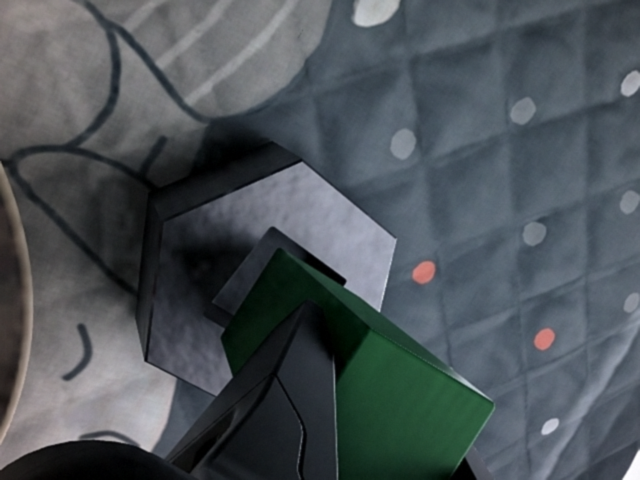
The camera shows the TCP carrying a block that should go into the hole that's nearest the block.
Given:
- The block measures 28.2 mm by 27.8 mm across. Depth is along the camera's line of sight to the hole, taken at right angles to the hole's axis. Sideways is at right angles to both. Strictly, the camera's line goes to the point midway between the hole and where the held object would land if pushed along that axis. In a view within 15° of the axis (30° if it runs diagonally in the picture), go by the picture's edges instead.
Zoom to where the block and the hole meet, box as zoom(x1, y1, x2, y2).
zoom(180, 110, 540, 470)
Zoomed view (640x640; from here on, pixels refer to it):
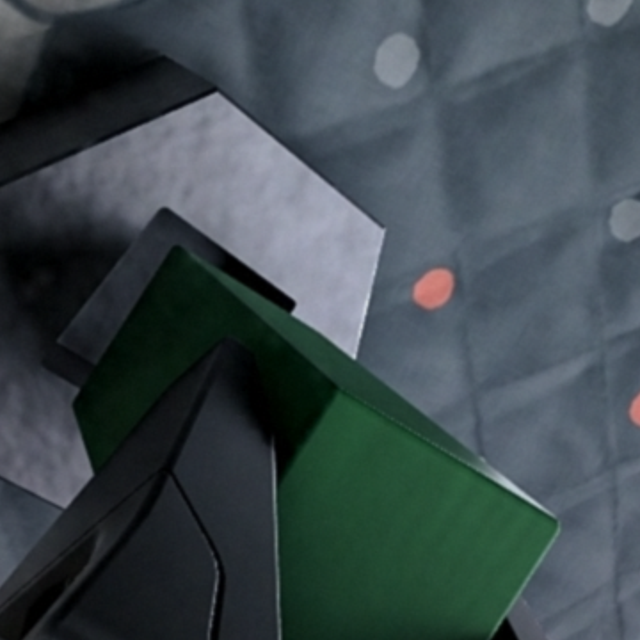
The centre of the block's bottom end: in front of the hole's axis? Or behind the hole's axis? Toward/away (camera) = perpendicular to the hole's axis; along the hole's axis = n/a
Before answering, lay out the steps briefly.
Leading end at [199, 368], hole at [174, 332]
Gap along the axis ≈ 6.3 mm
Pushed straight in, it lands at [185, 350]
Its miss has a component of 21.1 px away from the viewer
Scale that way ≈ 5.58 px/mm
Offset = 21.1 / 5.58 = 3.8 mm
=> behind
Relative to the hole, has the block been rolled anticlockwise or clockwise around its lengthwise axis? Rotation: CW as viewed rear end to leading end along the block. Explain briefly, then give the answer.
Across its leading end, its midline runs from [147, 448] to [250, 288]
Matched to the hole, that would run from [142, 444] to [255, 292]
So it's rolled about 4° anticlockwise
=> anticlockwise
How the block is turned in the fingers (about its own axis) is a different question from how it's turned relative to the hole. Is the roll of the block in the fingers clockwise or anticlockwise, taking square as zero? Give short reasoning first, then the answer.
Across its leading end, its midline runs from [147, 448] to [250, 288]
Square in the fingers, that would run from [140, 443] to [257, 293]
So it's rolled about 6° anticlockwise
=> anticlockwise
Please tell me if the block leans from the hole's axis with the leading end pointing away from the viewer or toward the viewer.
away
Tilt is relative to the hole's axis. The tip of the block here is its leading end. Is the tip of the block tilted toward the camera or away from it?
away
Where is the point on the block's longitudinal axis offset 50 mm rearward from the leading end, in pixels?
[304, 509]
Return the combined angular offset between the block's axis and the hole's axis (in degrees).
12°
